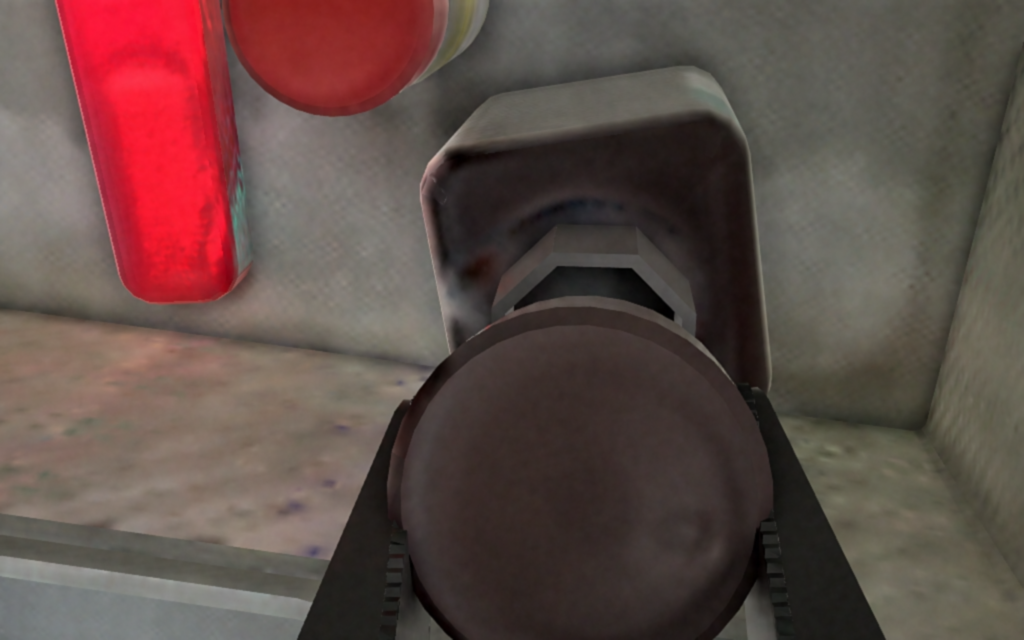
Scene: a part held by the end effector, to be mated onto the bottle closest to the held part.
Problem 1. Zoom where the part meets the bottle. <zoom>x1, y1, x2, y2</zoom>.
<zoom>260, 10, 890, 640</zoom>
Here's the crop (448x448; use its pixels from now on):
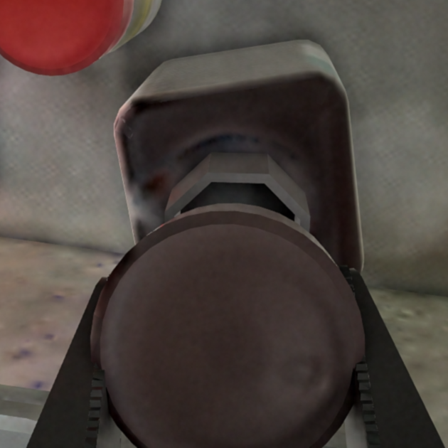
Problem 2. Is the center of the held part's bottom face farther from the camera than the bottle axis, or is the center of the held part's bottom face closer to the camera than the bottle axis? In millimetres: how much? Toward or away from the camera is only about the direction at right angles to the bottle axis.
farther, 0.4 mm
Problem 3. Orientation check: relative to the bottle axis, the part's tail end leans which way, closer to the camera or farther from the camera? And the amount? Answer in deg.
closer, 15°
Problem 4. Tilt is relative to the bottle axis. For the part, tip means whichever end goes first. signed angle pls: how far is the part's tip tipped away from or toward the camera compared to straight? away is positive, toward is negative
+15°
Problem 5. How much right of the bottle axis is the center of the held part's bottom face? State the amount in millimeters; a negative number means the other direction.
-0.2
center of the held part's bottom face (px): (230, 320)
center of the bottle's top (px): (235, 242)
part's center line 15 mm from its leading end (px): (228, 350)
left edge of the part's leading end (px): (113, 313)
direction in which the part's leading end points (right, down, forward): [0.08, -0.07, 0.99]
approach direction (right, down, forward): [0.08, -0.32, 0.94]
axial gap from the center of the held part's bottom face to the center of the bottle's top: 25.2 mm
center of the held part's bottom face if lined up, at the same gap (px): (232, 317)
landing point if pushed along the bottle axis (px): (234, 244)
